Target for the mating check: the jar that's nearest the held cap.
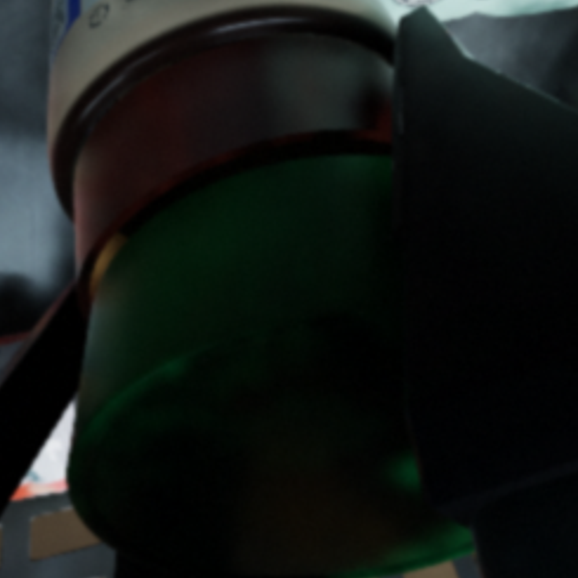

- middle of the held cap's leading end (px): [325, 321]
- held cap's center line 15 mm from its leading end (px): [340, 430]
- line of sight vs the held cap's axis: 58°
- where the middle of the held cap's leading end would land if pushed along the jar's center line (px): [308, 268]
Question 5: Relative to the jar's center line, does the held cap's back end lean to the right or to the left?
left
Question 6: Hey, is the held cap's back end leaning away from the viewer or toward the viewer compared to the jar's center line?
toward
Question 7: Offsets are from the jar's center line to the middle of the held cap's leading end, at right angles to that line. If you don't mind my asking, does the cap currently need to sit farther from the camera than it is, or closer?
closer
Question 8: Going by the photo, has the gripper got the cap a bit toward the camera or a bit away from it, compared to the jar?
A bit away from the camera, 5.1 mm.
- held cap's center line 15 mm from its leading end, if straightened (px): [360, 432]
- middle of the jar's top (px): [280, 261]
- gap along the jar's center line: 8.5 mm
